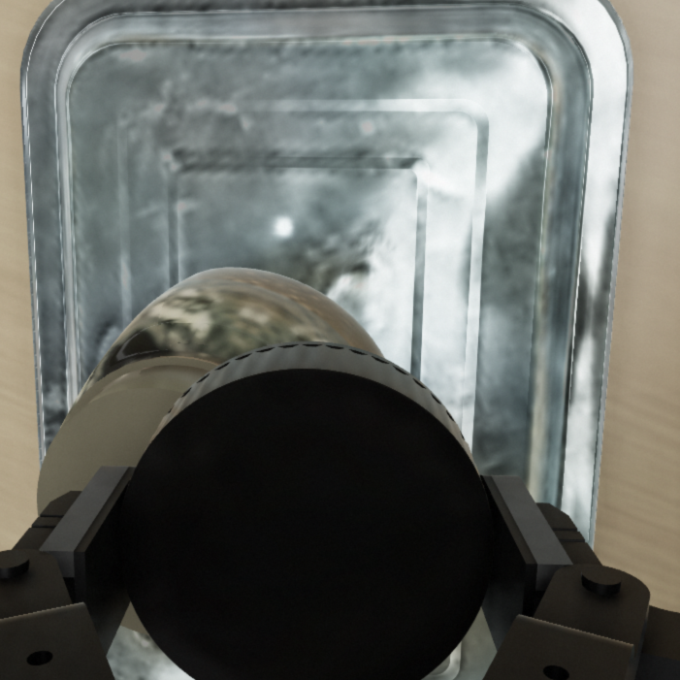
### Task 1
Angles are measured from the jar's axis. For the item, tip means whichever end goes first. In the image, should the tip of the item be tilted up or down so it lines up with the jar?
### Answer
down

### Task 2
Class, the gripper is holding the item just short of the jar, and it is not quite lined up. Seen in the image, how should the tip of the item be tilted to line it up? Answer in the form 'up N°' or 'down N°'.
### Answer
down 2°

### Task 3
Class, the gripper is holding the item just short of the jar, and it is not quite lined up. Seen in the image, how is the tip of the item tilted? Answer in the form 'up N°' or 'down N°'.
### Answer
up 2°

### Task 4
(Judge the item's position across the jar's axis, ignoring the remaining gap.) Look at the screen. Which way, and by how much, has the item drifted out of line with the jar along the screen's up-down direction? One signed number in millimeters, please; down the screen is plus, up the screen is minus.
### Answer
-8.5 mm

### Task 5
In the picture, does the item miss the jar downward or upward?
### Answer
It misses upward in the picture.

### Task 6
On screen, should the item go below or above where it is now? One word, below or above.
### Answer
below

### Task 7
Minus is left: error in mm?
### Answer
33.3 mm

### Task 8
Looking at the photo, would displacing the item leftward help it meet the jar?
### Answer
Yes

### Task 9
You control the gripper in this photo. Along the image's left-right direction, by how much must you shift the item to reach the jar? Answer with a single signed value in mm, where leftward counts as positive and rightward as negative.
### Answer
+33.3 mm

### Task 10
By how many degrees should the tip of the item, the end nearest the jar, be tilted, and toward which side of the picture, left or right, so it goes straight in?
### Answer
10° to the right

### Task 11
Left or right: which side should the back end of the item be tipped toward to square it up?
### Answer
Left

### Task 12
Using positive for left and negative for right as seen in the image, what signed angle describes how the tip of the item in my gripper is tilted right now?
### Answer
10°
